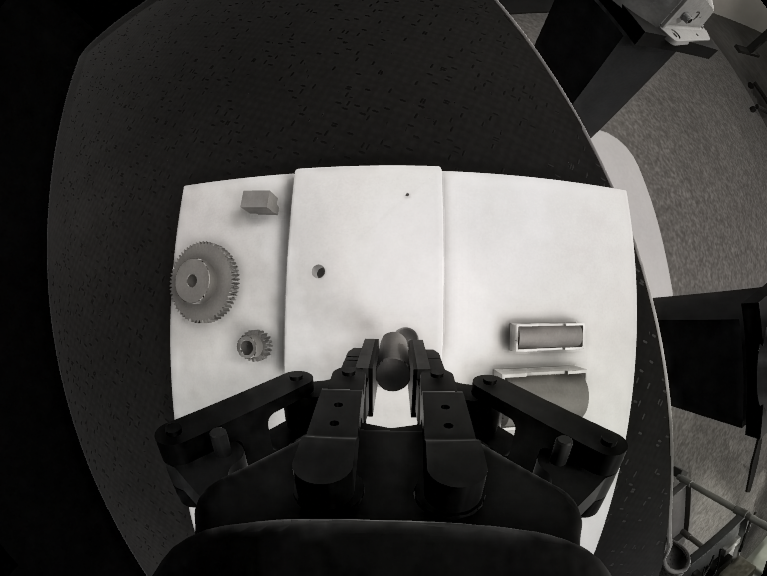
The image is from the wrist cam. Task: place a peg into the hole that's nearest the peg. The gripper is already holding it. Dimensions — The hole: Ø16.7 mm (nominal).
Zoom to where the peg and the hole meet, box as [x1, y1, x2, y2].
[360, 300, 460, 400]
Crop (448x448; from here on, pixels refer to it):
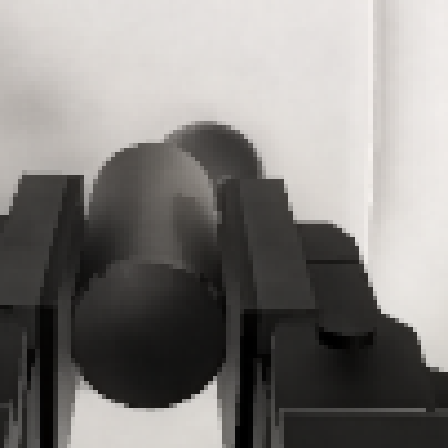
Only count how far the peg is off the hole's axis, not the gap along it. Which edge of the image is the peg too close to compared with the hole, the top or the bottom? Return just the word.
bottom
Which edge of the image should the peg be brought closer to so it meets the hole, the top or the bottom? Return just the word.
top
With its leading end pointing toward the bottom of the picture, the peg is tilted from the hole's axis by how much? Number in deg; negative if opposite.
-10
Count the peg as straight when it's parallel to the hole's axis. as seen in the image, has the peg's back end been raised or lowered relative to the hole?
it's been lowered.
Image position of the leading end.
(151, 201)
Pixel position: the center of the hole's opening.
(204, 181)
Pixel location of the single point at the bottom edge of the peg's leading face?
(151, 261)
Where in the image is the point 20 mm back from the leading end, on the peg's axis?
(150, 247)
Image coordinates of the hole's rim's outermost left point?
(145, 181)
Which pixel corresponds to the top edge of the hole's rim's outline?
(204, 121)
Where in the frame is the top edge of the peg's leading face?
(151, 141)
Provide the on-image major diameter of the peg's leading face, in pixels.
124 px
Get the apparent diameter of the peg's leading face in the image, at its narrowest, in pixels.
119 px
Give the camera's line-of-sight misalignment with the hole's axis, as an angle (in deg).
5 degrees
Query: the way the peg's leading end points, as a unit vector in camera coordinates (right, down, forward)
[0.04, -0.09, 0.99]
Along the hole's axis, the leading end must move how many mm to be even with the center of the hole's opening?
Can't tell exactly from nearly end-on: probably 13 to 35 mm. A side view would help.
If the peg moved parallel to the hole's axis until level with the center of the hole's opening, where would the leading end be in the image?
(155, 188)
